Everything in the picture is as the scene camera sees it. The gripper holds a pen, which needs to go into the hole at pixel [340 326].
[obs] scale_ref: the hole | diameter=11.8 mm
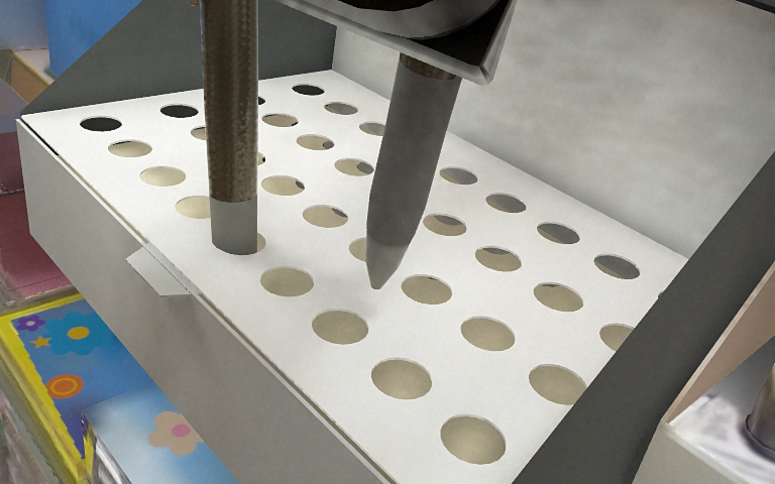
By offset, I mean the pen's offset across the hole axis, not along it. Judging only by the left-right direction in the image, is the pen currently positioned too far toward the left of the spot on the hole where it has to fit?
No
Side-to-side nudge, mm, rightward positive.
-6.1 mm
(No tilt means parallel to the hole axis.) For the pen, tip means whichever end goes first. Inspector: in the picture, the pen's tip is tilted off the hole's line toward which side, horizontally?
Left
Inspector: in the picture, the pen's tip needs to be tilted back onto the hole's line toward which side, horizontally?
Right
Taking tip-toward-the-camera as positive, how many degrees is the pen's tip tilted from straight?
-7 degrees
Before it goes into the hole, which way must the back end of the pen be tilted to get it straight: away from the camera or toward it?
The back end must be tilted 7° away from the camera.
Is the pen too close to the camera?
No.
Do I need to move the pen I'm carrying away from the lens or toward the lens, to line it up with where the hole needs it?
I need to move it toward the lens.
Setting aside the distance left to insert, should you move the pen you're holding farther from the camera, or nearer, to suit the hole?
Nearer
